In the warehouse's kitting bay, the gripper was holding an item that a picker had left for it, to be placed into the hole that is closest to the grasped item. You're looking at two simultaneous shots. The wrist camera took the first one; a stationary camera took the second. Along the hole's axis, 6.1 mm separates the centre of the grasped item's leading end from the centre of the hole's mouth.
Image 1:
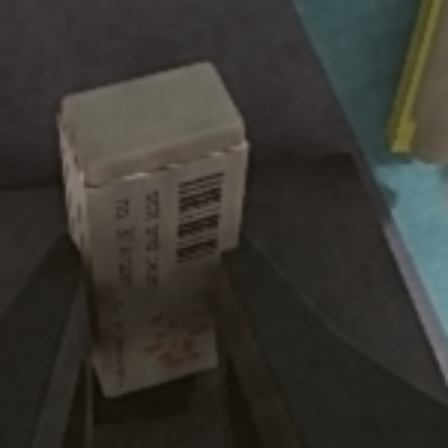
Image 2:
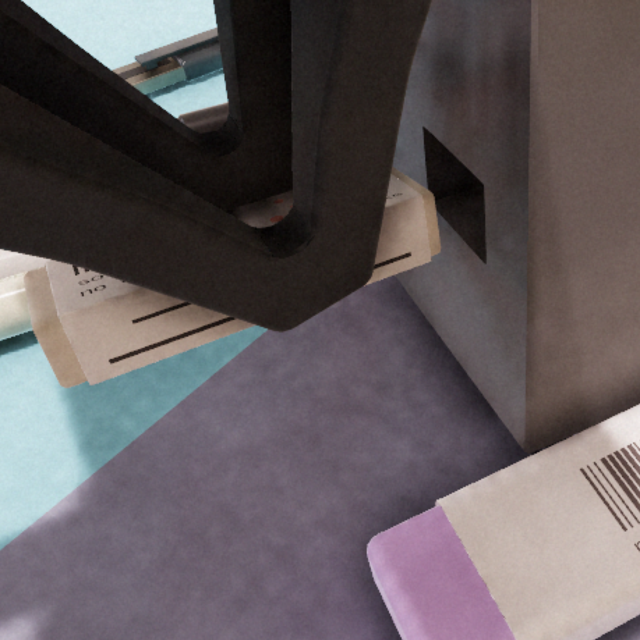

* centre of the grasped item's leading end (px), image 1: [152, 355]
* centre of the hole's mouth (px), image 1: [147, 376]
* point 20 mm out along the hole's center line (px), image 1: [156, 303]
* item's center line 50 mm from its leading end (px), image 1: [151, 116]
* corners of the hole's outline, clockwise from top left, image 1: [70, 344], [206, 327], [227, 407], [84, 427]
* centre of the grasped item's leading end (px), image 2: [414, 205]
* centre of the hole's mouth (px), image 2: [453, 193]
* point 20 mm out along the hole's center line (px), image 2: [323, 234]
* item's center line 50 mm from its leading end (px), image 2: [49, 327]
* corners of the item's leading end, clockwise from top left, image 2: [385, 158], [435, 191], [444, 254], [395, 216]
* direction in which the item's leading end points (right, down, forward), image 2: [0.87, -0.35, 0.34]
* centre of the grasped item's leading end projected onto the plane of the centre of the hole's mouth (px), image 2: [452, 193]
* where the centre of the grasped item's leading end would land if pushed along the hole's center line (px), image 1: [150, 375]
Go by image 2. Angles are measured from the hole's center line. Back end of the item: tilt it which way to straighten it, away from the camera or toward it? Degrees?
Away from the camera, 3°
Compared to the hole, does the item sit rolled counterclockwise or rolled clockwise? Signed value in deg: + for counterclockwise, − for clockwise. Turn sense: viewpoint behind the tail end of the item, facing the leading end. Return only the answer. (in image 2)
8
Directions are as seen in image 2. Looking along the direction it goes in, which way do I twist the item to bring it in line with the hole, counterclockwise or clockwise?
Twist it 8° clockwise.
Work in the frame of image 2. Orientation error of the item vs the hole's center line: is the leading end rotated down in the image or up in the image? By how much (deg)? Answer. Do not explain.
up, 1°
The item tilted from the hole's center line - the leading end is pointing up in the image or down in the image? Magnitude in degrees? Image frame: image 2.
up, 1°
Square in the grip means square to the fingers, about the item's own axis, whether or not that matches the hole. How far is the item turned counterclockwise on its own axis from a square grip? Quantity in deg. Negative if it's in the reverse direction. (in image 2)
17
